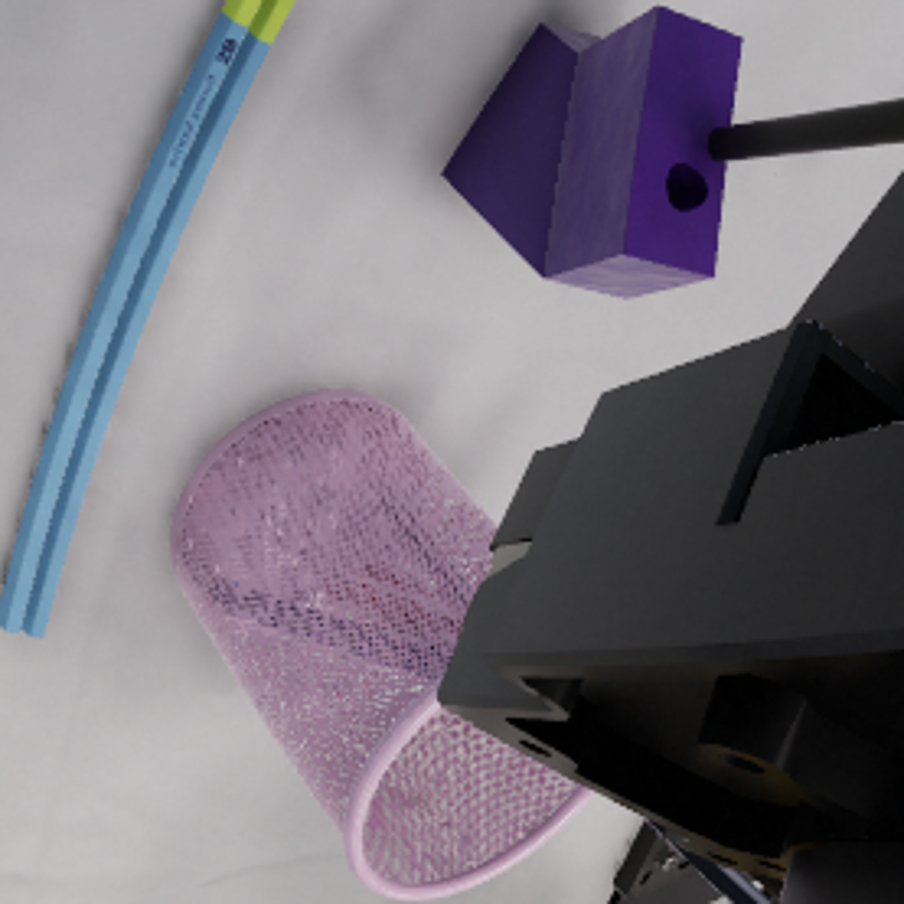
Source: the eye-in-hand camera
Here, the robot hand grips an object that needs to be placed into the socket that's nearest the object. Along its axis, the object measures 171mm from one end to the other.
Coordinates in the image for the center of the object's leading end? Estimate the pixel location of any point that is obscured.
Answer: (722,145)

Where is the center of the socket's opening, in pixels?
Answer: (686,187)

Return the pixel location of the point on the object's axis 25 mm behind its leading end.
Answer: (777,137)

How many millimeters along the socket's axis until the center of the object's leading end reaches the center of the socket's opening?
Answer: 3.7 mm

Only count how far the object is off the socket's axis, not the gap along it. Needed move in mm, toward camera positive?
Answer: 9.6 mm

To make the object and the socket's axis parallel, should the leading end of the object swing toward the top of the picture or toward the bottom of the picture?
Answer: Down

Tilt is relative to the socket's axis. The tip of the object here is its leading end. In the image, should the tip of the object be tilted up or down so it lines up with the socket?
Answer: down

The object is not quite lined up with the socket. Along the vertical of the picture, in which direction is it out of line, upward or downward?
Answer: Upward

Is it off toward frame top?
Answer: Yes

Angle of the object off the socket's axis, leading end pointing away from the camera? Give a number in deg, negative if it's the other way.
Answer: 10

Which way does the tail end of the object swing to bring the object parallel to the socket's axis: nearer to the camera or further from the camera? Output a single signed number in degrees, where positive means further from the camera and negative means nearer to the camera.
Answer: 10

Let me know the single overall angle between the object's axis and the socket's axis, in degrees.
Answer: 11
